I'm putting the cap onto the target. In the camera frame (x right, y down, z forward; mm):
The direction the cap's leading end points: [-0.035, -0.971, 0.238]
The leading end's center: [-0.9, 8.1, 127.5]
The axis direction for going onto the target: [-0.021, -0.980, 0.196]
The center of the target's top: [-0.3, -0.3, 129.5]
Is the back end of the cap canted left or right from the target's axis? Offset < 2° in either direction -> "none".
none
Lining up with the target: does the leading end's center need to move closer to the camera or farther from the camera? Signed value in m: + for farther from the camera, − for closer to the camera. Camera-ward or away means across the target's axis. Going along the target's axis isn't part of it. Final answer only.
0.0003
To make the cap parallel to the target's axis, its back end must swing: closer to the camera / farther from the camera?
farther
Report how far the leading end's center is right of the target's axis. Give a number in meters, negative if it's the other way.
-0.0008
